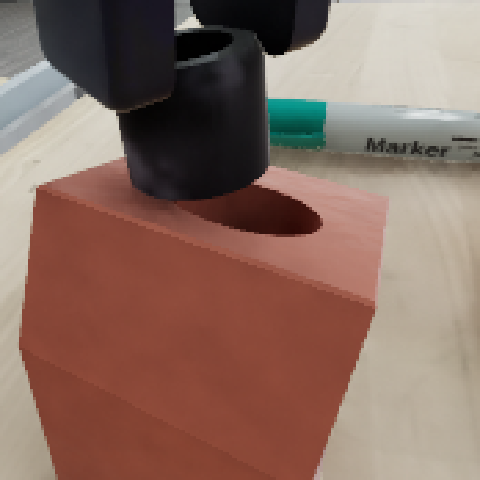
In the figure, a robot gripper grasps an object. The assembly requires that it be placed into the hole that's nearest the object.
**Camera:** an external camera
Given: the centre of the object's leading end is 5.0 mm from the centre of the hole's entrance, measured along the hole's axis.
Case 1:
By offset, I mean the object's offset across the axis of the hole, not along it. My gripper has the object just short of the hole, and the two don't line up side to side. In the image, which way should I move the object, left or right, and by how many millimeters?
Right, 7.4 mm
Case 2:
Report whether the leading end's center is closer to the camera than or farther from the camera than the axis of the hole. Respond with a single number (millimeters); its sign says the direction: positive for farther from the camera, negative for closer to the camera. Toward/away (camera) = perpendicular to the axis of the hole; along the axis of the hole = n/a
-2.2
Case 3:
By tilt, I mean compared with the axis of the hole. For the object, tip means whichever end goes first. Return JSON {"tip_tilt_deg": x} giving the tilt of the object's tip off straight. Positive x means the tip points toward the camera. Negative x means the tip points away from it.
{"tip_tilt_deg": -15}
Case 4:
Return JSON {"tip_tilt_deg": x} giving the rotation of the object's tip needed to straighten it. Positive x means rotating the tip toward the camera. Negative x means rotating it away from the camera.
{"tip_tilt_deg": 15}
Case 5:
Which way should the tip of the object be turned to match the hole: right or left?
Left
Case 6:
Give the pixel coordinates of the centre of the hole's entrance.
(241, 202)
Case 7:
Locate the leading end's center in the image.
(198, 163)
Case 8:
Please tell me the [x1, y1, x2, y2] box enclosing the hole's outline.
[164, 175, 322, 236]
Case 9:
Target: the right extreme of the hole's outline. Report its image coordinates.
(323, 220)
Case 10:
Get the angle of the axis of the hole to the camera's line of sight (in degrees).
73°
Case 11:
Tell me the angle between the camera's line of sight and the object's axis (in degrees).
63°
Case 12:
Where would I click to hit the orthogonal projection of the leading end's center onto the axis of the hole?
(249, 170)
